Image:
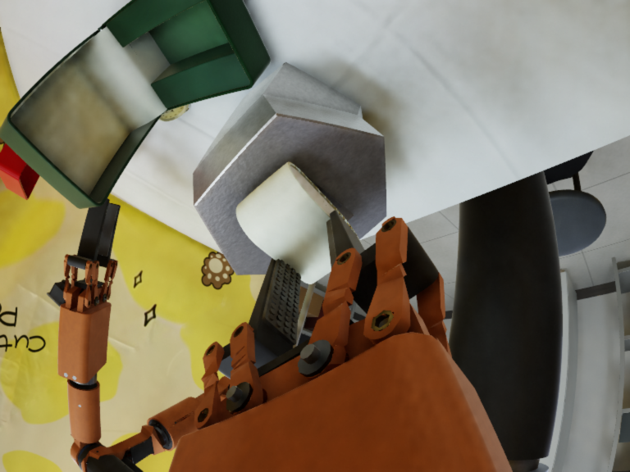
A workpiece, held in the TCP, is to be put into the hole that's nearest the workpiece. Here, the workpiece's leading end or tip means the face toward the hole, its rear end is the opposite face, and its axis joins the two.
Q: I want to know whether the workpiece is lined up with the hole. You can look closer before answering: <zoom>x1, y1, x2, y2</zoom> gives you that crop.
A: <zoom>160, 100, 410, 350</zoom>
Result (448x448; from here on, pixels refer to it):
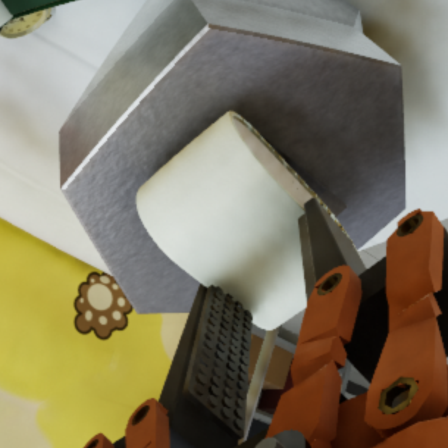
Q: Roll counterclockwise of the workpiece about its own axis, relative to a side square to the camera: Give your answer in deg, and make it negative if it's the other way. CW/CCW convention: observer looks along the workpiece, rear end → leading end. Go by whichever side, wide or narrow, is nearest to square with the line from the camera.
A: 26
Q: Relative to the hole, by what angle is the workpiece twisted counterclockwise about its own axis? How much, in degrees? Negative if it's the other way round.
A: -5
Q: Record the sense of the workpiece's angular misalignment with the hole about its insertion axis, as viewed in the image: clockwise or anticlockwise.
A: clockwise
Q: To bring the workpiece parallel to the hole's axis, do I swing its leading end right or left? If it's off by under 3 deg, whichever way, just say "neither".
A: Left
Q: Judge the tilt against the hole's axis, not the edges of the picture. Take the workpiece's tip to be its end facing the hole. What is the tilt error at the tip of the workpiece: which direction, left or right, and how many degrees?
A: Right, 5°
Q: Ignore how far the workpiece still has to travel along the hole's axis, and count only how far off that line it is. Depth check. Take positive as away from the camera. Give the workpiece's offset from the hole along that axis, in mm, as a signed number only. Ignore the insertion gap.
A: -7.8
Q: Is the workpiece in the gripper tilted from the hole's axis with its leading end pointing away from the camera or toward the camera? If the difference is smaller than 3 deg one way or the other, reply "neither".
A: Away
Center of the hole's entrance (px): (257, 199)
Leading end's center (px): (246, 198)
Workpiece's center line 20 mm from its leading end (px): (255, 227)
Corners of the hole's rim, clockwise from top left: (230, 109), (348, 206), (278, 268), (150, 192)
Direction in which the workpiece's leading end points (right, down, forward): [-0.20, -0.58, 0.79]
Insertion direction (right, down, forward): [-0.33, -0.66, 0.68]
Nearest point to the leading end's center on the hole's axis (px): (261, 207)
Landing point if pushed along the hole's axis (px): (242, 190)
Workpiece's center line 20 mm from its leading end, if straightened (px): (263, 232)
